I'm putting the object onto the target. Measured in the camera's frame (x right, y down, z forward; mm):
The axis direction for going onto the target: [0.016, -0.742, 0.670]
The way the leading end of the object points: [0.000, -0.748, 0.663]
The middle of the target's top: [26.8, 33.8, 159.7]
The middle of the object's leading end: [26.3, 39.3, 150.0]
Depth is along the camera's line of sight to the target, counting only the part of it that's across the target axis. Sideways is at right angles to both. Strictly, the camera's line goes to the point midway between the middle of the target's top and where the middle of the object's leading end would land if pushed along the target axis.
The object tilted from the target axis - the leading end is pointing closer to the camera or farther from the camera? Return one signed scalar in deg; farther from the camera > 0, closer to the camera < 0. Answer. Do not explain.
-1
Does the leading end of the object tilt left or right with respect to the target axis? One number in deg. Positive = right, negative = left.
-1
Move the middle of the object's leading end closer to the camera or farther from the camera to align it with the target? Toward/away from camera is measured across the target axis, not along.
Farther
